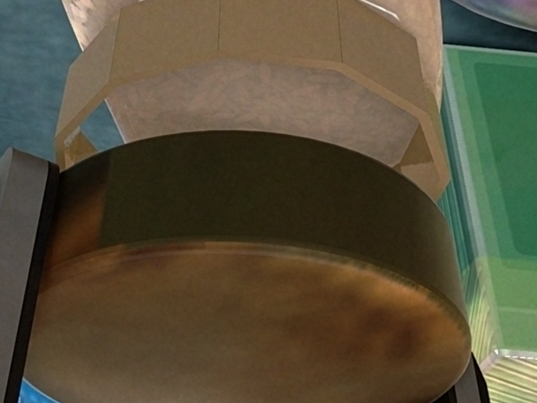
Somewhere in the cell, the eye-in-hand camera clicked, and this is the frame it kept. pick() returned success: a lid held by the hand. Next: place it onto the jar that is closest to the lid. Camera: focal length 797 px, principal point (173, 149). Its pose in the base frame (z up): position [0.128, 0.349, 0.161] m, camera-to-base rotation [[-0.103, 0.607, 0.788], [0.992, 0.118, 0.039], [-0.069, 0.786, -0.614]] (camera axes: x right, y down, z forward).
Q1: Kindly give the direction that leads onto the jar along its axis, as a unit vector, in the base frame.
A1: [0.00, 0.00, -1.00]

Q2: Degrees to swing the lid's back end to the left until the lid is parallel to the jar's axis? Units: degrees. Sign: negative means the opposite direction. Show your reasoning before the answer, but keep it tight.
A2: Leading end at (230, 260)
10 mm back along its center line: (230, 319)
If it were straight, that would be at (229, 319)
The difference has a component of 0.9 px to the right
At about 6.81 px/mm, that's 0.9 / 6.81 = 0.1 mm
Its back end leans asin(0.1 / 10) = 1° that way, so its leading end points to the left
Answer: 1

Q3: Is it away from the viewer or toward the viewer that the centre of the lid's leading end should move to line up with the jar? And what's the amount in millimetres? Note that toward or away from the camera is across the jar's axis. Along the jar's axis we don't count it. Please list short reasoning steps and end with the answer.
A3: Leading end at (230, 260), jar at (245, 189)
Gap along the axis ≈ 7.0 mm
Pushed straight on, it lands at (232, 222)
Its miss has a component of 33.8 px away from the viewer
Scale that way ≈ 3.61 px/mm
Offset = 33.8 / 3.61 = 9.4 mm
Answer: Toward, 9.4 mm

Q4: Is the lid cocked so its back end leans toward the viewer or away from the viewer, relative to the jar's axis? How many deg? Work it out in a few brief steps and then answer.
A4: If it were straight, the lid would be seen about 60° from end-on
It's seen about 60° from end-on
Its back end leans 60 - 60 = 0°
Answer: 0 deg

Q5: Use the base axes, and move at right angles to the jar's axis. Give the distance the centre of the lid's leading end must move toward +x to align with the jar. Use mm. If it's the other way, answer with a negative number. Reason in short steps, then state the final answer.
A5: Move to the right ≈ 2.0 mm, along [-0.15, 0.99, 0.00]
Move away from the viewer ≈ -9.3 mm, along [0.99, 0.15, 0.00]
x: 2.0 × -0.15 + -9.3 × 0.99 = -9.5 mm
Answer: -9.5

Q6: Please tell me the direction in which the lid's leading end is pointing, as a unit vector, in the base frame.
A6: [0.00, -0.01, -1.00]
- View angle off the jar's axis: 55 deg
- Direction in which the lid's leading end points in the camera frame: [0.06, -0.79, 0.62]
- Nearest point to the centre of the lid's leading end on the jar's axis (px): (244, 228)
